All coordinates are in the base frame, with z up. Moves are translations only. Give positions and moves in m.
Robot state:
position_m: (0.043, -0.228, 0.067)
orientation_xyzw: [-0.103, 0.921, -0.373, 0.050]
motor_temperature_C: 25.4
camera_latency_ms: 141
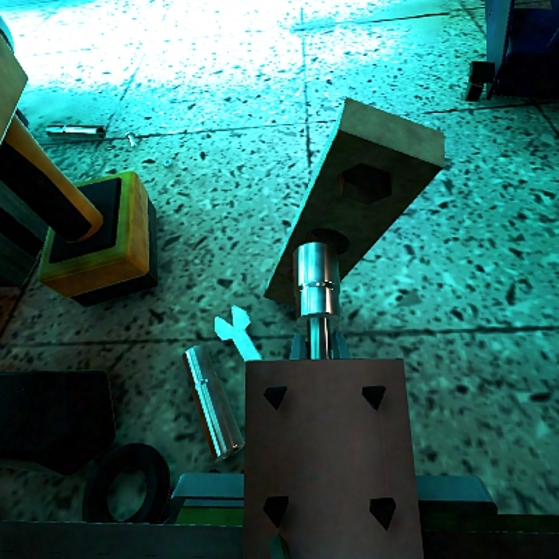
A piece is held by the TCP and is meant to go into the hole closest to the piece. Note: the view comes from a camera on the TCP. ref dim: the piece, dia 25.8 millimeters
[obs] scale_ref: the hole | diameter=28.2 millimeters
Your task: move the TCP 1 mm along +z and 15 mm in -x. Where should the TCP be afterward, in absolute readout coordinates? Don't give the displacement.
(0.028, -0.228, 0.068)
